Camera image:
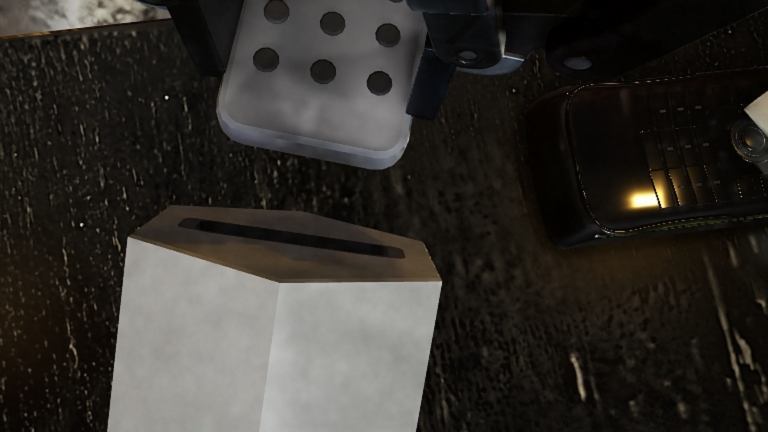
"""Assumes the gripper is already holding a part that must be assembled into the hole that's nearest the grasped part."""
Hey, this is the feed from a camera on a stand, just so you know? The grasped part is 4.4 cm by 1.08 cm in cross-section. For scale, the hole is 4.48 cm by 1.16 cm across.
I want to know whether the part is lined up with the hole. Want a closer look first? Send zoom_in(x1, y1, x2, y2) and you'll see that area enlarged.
zoom_in(120, 0, 480, 360)
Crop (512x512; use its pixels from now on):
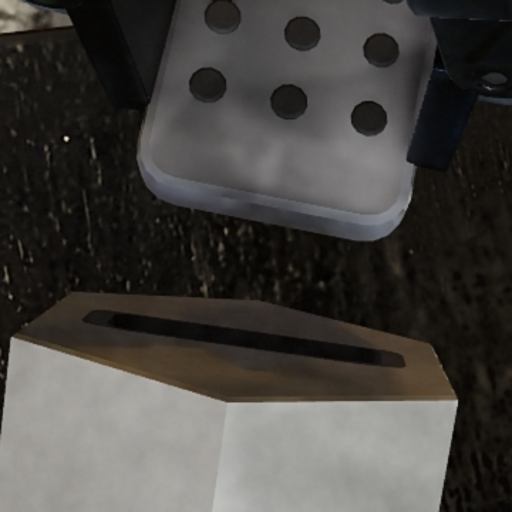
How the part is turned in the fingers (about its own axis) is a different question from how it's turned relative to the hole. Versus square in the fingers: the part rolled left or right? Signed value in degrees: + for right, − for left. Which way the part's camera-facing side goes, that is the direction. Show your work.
Across its leading end, its midline runs from [147, 194] to [383, 240]
Square in the fingers, that would run from [148, 197] to [384, 238]
So it's rolled about 4° right
Answer: 4
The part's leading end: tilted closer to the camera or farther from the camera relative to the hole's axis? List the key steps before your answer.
If it were straight, the part would be seen about 84° from end-on
It's seen about 107° from end-on
Its tail end leans 107 - 84 = 23° farther from the camera, so its leading end points closer to the camera
Answer: Closer
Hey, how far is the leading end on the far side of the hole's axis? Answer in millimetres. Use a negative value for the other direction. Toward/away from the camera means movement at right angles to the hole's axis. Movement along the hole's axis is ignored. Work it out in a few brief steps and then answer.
Leading end at [266, 217], hole at [247, 338]
Gap along the axis ≈ 20.4 mm
Pushed straight in, it lands at [249, 341]
Its miss has a component of 2.4 px closer to the camera
Scale that way ≈ 1.29 px/mm
Offset = 2.4 / 1.29 = 1.9 mm
Answer: -1.9
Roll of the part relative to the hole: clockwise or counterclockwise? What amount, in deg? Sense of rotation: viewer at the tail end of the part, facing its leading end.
Counterclockwise, 1°
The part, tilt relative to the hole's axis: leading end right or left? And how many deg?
Left, 3°
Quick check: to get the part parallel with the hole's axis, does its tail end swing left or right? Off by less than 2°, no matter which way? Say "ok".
Left
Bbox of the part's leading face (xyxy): [145, 184, 388, 248]
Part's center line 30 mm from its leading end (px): [300, 47]
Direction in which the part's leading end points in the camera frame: [-0.16, 0.96, -0.23]
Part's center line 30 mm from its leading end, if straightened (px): [294, 27]
